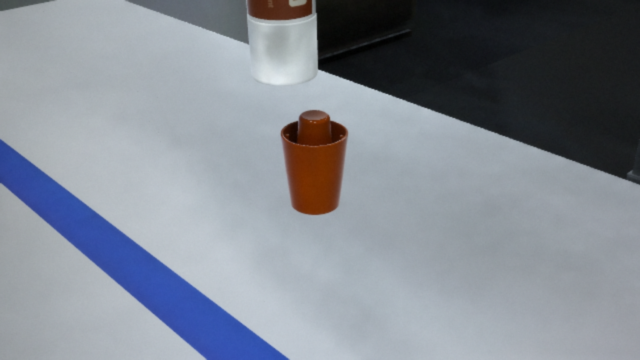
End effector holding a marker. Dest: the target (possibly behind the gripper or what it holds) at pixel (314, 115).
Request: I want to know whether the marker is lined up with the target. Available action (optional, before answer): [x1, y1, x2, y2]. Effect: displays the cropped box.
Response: [190, 0, 400, 210]
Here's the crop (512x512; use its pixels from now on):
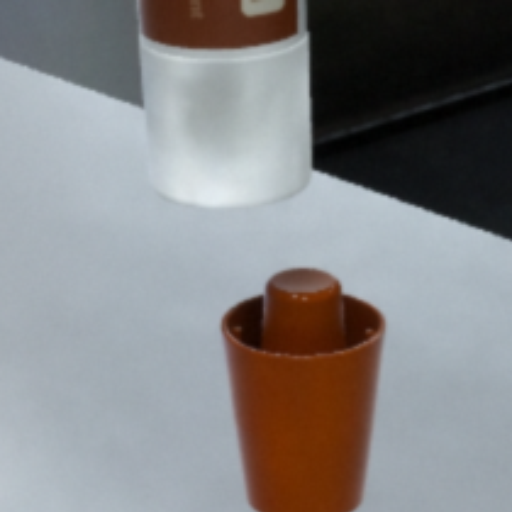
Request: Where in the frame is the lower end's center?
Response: [230, 180]
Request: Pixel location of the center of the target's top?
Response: [302, 280]
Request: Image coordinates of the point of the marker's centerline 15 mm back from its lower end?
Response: [224, 46]
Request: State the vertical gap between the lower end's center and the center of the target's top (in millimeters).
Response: 13.2 mm
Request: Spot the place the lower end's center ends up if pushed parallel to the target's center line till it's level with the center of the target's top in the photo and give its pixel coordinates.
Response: [234, 290]
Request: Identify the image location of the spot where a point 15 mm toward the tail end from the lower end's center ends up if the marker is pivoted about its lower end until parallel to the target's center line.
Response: [226, 45]
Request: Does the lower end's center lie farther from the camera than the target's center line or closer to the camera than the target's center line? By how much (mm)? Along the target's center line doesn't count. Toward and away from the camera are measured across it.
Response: closer, 2.6 mm
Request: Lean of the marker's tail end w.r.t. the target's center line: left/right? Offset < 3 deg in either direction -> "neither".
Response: neither
